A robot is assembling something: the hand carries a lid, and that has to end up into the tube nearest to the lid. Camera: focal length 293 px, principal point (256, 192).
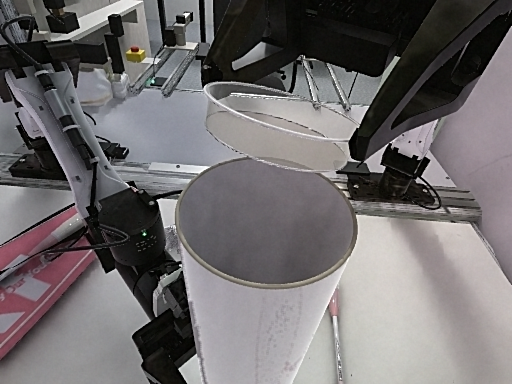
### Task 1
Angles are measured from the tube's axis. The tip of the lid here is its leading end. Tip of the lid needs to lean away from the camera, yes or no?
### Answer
Yes
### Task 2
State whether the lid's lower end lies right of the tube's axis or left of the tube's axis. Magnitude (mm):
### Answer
0 mm
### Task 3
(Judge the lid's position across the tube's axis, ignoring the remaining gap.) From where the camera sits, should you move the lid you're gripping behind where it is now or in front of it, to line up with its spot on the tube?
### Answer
In front
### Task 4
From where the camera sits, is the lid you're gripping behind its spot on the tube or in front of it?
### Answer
Behind
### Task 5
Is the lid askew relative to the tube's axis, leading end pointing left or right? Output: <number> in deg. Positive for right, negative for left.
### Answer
-9
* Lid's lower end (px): (276, 137)
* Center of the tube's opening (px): (267, 207)
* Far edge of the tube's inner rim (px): (273, 158)
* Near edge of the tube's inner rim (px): (256, 283)
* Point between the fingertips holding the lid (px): (275, 112)
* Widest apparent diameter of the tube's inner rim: 176 px
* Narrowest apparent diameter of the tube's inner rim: 124 px
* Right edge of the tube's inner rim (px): (353, 219)
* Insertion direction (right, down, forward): [-0.07, 0.75, 0.66]
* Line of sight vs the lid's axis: 72 deg
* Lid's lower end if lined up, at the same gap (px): (269, 185)
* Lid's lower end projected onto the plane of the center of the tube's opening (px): (274, 157)
